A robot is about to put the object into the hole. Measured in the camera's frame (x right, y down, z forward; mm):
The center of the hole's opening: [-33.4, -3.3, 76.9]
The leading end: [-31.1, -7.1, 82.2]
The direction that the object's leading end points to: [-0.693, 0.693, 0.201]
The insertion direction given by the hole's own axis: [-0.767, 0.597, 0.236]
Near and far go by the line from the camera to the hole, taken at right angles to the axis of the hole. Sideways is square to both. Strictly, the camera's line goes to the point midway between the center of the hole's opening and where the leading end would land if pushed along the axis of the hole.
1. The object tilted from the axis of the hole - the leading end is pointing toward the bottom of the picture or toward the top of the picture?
down

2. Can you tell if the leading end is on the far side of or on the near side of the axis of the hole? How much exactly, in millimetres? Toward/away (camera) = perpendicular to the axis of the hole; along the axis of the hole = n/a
far side, 6.3 mm

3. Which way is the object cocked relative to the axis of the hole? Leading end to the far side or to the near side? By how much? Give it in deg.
near side, 4°
